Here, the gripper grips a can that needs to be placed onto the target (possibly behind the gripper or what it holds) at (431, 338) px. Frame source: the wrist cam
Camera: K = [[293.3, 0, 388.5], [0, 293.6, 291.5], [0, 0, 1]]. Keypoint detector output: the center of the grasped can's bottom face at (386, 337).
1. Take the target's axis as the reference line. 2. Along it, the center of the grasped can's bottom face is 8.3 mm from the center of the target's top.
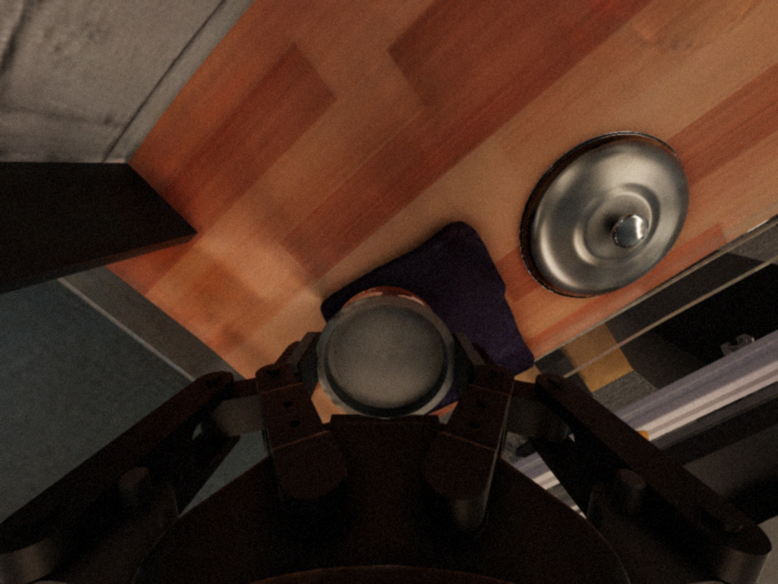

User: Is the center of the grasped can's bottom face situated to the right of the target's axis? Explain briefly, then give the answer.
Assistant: Leading end at (386, 337), target at (431, 338)
Gap along the axis ≈ 8.3 mm
Pushed straight on, it lands at (386, 330)
Its miss has a component of 43.5 px to the left
Scale that way ≈ 1.66 px/mm
Offset = 43.5 / 1.66 = 26.2 mm
Answer: No
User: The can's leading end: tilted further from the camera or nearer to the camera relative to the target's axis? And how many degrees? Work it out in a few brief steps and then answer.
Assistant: Leading end at (386, 337)
30 mm back along its center line: (385, 363)
If it were straight, that would be at (386, 371)
The difference has a component of 7.6 px nearer to the camera
At about 1.73 px/mm, that's 7.6 / 1.73 = 4.4 mm
Its rear end leans asin(4.4 / 30) = 8° that way, so its leading end points further from the camera
Answer: Further, 8°
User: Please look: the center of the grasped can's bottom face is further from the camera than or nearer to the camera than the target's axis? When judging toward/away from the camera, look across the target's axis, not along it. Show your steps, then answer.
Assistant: Leading end at (386, 337), target at (431, 338)
Gap along the axis ≈ 8.3 mm
Pushed straight on, it lands at (386, 330)
Its miss has a component of 14.2 px nearer to the camera
Scale that way ≈ 1.43 px/mm
Offset = 14.2 / 1.43 = 9.9 mm
Answer: Nearer
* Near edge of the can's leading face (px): (377, 286)
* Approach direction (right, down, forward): [-0.01, -0.39, 0.92]
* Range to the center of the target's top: 18.3 cm
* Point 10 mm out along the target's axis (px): (433, 347)
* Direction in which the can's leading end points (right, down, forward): [0.00, -0.25, 0.97]
